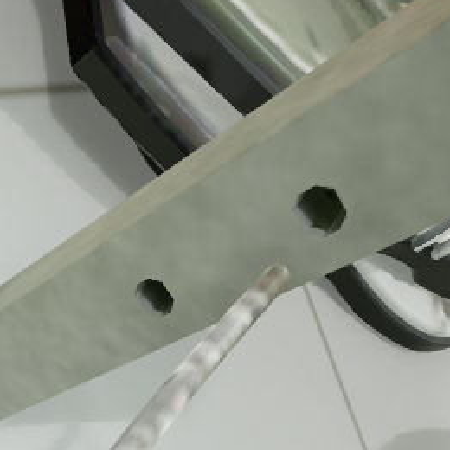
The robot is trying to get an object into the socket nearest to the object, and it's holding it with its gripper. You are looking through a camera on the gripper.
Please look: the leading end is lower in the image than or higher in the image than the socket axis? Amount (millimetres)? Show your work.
Leading end at (278, 275), socket at (319, 211)
Gap along the axis ≈ 13.2 mm
Pushed straight in, it lands at (307, 231)
Its miss has a component of 22.6 px down in the image
Scale that way ≈ 6.46 px/mm
Offset = 22.6 / 6.46 = 3.5 mm
Final answer: lower, 3.5 mm
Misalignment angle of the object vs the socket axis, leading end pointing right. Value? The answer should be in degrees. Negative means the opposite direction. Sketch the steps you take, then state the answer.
Leading end at (278, 275)
30 mm back along its center line: (192, 395)
If it were straight, that would be at (197, 395)
The difference has a component of 5.4 px left
At about 8.03 px/mm, that's 5.4 / 8.03 = 0.7 mm
Its tail end leans asin(0.7 / 30) = 1° that way, so its leading end points right
Final answer: 1
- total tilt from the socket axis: 1°
